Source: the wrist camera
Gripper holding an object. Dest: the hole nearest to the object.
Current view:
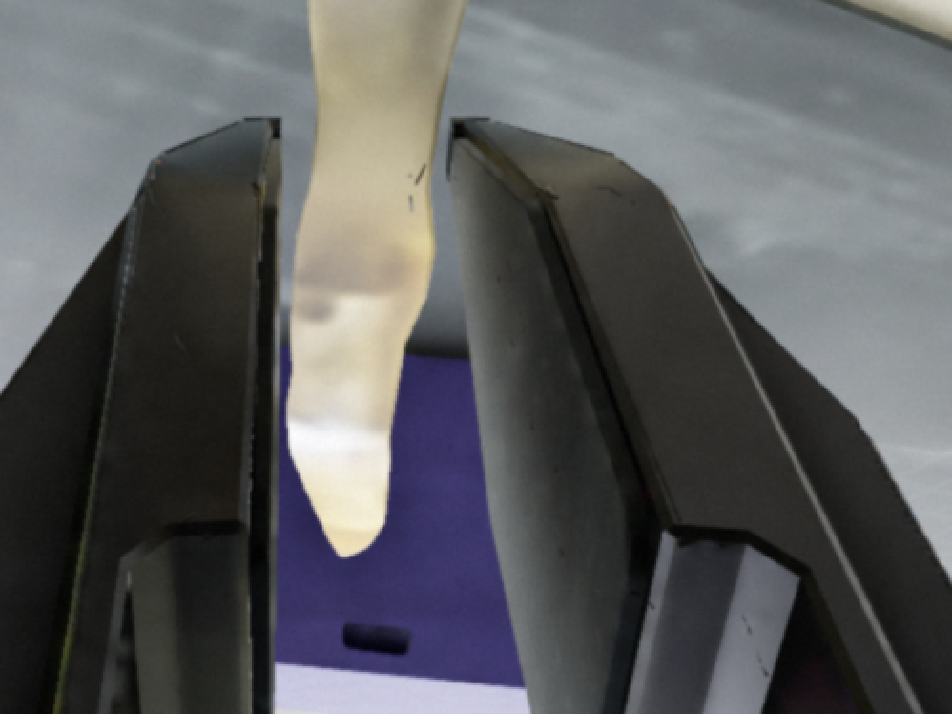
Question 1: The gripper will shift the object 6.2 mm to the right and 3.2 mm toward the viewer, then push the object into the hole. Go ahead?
No. Turn the object 3 degrees anticlockwise, as seen from its back end. Then make that move, and guide it straight in.

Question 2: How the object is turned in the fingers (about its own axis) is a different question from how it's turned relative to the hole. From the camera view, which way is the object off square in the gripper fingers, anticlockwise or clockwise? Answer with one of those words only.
clockwise

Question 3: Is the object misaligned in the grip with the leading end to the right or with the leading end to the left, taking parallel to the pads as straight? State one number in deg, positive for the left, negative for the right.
-1

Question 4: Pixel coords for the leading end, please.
(345, 555)

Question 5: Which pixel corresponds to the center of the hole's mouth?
(377, 639)

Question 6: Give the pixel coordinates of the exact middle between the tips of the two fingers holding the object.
(363, 142)

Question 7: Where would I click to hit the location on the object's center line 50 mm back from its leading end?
(360, 371)

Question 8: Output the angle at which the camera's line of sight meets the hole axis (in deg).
17 degrees

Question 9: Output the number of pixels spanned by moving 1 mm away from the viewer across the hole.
7.4

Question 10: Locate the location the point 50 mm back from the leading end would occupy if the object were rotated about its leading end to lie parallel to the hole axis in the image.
(368, 378)

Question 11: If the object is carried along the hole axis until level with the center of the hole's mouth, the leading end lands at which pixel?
(338, 605)
